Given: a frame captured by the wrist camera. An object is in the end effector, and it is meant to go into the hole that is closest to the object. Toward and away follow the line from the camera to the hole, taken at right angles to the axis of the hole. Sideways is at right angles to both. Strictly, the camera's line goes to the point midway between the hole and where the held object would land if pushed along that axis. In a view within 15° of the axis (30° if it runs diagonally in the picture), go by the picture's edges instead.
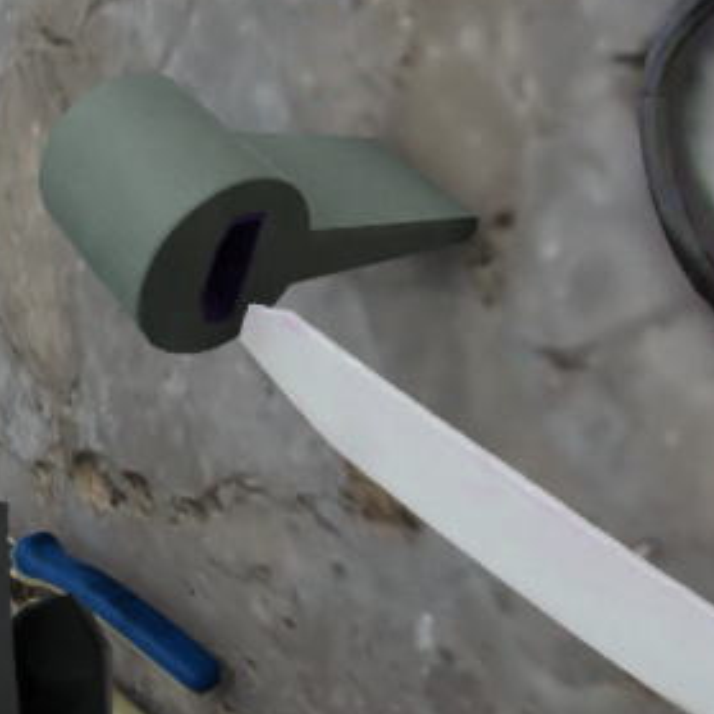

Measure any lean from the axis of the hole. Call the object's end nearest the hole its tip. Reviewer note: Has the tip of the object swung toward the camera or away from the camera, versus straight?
The tip has swung 5° toward the camera.
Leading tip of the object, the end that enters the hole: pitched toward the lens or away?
Toward the lens
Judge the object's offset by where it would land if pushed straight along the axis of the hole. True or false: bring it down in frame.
False
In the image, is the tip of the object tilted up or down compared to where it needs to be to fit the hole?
down
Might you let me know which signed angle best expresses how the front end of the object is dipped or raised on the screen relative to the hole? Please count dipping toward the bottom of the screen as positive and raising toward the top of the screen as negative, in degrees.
+4°
